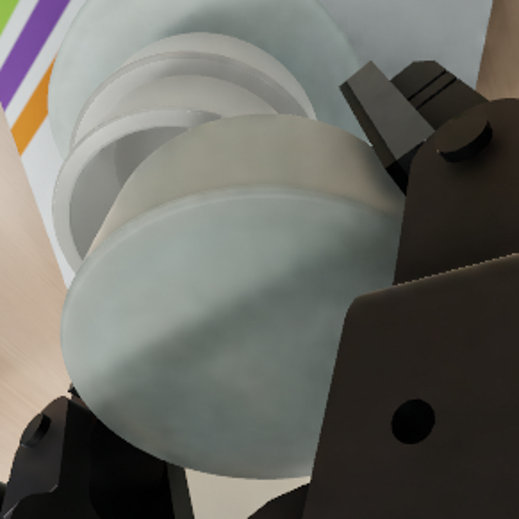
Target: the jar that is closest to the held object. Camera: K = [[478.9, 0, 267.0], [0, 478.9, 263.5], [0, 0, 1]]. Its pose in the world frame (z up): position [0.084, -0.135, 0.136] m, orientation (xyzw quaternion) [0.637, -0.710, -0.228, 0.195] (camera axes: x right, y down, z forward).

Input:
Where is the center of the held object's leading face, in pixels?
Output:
(266, 268)

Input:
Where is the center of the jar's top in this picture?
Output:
(184, 238)

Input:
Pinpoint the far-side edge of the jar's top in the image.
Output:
(175, 333)

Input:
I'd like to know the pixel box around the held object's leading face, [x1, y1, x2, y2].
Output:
[107, 114, 424, 373]

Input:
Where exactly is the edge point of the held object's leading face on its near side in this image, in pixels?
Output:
(299, 115)

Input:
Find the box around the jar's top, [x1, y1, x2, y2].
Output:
[50, 105, 316, 335]

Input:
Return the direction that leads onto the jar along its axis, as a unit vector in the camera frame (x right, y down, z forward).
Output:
[0.01, -0.57, 0.82]

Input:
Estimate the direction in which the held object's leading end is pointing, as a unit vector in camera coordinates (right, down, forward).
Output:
[0.00, -0.58, 0.81]

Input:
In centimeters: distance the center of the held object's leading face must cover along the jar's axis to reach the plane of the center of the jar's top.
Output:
0.2 cm

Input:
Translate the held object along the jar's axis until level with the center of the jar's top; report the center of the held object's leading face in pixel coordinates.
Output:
(266, 261)

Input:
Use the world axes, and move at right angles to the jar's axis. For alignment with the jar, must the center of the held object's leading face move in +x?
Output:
Yes

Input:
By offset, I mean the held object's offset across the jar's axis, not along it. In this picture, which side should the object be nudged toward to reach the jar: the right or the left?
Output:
It should be nudged toward the left.

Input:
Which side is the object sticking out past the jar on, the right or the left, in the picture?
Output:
right

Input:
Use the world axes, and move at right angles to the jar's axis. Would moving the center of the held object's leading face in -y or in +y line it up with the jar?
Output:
+y

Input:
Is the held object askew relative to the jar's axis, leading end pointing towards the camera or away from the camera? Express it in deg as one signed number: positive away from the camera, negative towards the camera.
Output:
-0.6

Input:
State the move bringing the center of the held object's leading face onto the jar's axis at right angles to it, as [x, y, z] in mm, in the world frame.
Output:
[6.2, 13.2, 0.0]

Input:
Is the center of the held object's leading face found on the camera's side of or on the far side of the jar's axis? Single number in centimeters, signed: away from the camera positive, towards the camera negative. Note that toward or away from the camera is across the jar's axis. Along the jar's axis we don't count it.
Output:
0.2

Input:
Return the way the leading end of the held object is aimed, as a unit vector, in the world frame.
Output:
[0.01, 0.01, -1.00]

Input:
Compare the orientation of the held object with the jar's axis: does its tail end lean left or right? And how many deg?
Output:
1.0° right

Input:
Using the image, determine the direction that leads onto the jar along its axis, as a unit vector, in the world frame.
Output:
[0.00, 0.00, -1.00]
